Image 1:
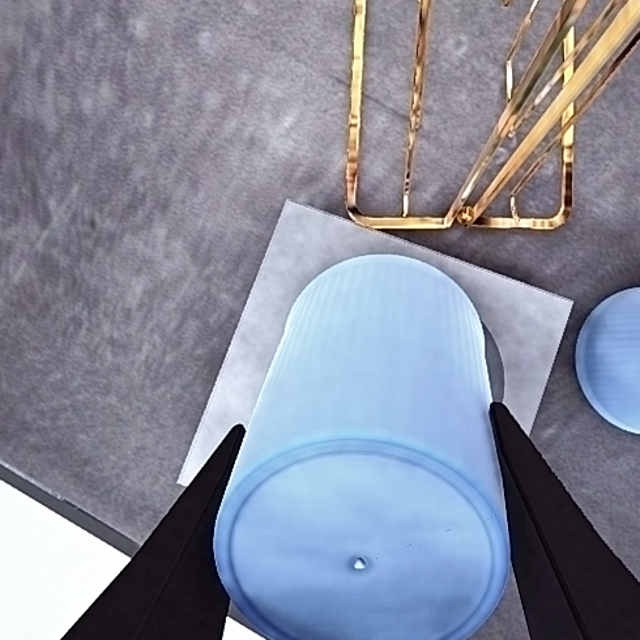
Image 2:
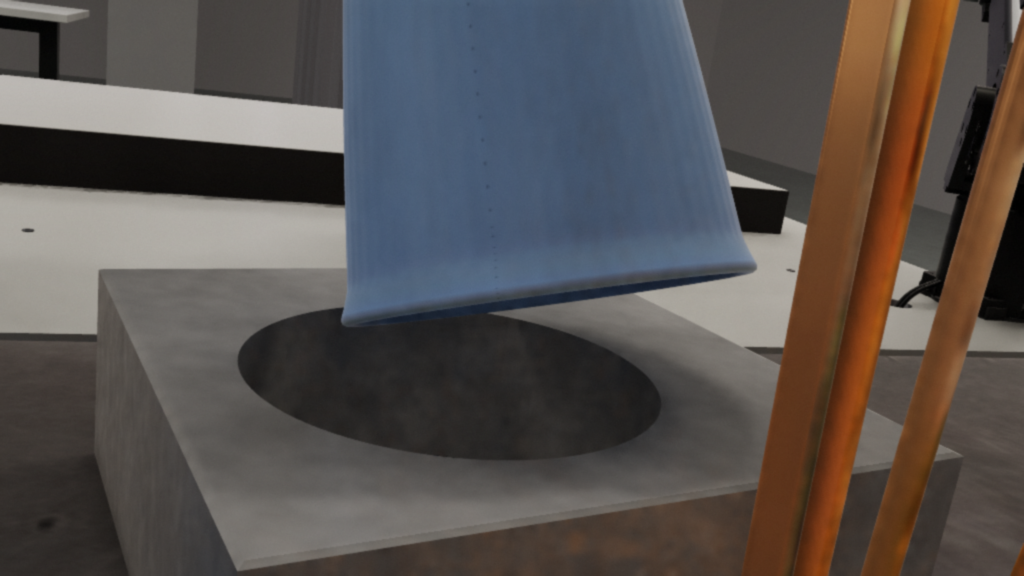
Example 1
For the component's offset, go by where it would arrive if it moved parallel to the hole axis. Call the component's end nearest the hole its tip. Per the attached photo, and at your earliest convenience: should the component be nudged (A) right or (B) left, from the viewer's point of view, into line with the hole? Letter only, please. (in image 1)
A
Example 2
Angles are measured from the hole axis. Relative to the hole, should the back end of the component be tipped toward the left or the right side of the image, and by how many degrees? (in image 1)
Toward the right side, 3 degrees
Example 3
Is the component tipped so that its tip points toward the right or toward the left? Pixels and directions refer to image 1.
Its tip points toward the right.
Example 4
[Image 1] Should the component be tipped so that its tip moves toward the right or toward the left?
Its tip should move toward the left.
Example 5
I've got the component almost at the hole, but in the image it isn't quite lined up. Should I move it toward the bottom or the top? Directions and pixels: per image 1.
bottom
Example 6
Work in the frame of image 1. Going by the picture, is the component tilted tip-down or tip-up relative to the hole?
tip-up
